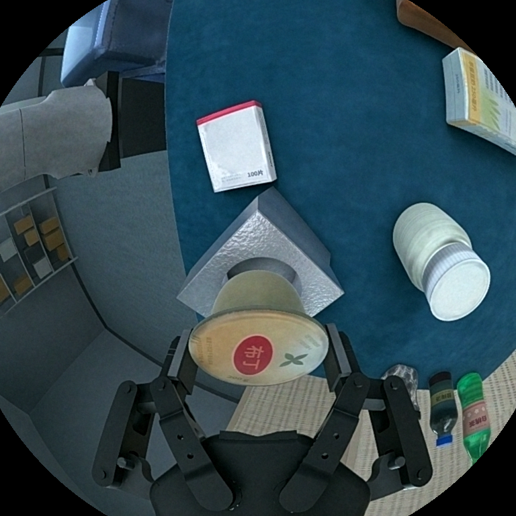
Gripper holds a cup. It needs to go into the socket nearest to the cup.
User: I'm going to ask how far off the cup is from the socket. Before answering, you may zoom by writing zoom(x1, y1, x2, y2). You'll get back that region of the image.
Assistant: zoom(160, 220, 330, 390)
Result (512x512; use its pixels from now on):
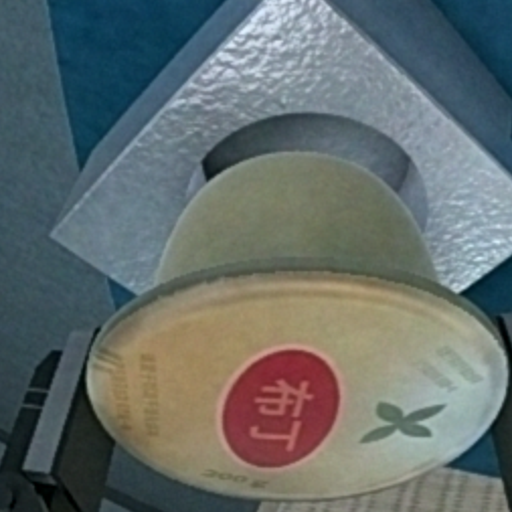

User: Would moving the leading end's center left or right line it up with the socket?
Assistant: Right

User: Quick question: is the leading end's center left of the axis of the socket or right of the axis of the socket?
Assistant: Left

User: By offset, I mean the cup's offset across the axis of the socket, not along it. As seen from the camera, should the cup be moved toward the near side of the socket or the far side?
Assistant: far

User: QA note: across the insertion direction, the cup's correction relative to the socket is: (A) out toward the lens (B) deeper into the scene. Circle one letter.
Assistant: B

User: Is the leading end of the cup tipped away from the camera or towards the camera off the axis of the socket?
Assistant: Towards

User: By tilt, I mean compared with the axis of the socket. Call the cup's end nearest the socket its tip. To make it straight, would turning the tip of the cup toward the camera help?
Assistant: No

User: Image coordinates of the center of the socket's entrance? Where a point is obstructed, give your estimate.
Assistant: (306, 220)

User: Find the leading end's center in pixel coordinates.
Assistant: (295, 241)

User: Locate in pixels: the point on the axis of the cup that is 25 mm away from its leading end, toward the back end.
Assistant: (296, 319)

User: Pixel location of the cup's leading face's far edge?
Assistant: (296, 315)

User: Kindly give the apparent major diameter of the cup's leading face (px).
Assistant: 222

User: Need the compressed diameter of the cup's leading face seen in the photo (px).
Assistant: 166

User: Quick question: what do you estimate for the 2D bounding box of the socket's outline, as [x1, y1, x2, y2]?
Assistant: [185, 112, 427, 305]

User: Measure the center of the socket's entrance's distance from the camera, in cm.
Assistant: 16.0 cm

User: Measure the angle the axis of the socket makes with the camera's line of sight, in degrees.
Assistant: 38

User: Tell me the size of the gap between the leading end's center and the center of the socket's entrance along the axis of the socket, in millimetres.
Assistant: 11.5

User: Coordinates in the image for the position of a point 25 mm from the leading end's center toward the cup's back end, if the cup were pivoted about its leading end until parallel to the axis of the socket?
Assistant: (295, 317)

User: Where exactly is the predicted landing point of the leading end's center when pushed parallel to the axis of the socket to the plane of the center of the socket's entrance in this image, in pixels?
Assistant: (296, 212)
